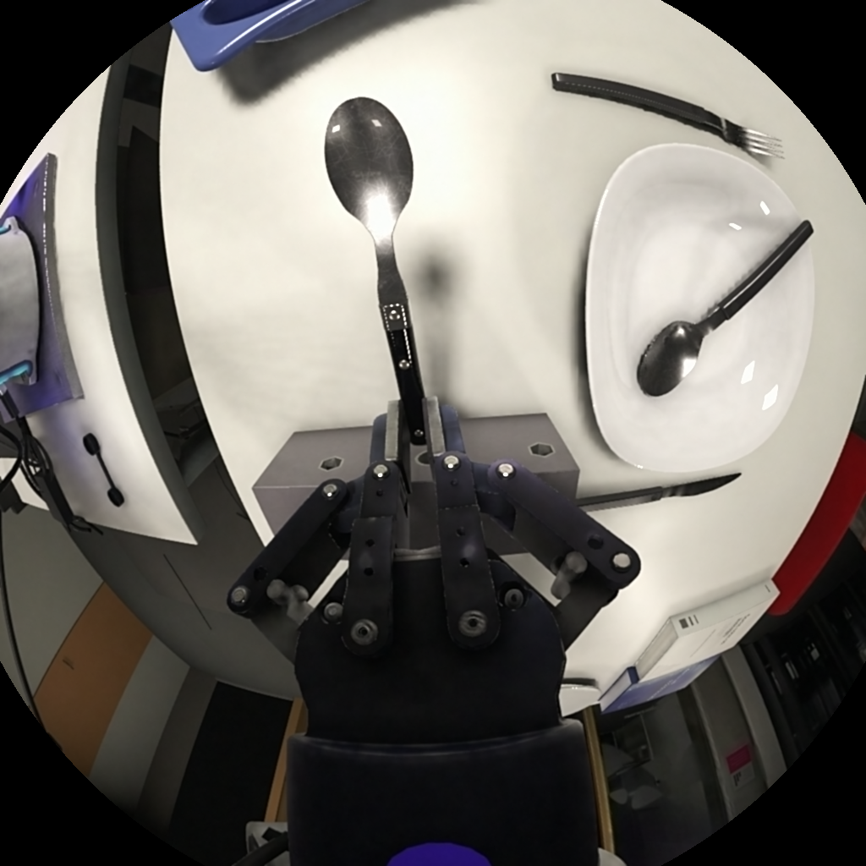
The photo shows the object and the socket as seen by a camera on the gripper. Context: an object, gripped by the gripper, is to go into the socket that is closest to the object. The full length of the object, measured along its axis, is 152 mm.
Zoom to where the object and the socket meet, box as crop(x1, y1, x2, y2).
crop(370, 360, 520, 510)
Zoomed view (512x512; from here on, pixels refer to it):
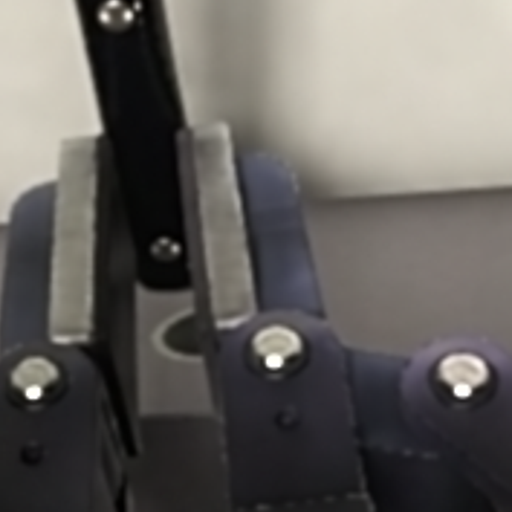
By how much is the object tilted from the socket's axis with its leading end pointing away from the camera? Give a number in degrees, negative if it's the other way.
19
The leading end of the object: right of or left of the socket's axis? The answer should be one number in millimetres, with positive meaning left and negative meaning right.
5.1
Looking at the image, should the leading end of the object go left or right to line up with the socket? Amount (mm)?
right, 5.1 mm
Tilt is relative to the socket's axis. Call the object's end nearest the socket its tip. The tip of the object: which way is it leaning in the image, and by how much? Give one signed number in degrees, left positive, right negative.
-3°
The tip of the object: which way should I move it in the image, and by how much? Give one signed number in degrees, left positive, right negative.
3°
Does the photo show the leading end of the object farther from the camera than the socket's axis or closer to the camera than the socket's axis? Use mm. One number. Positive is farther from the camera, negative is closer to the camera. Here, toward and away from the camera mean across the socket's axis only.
-4.2
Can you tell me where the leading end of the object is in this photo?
(177, 285)
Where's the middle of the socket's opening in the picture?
(217, 332)
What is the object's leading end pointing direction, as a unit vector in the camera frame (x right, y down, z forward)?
[0.11, 0.68, 0.72]
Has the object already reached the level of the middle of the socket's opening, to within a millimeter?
no
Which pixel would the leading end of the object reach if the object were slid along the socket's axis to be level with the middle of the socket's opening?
(186, 351)
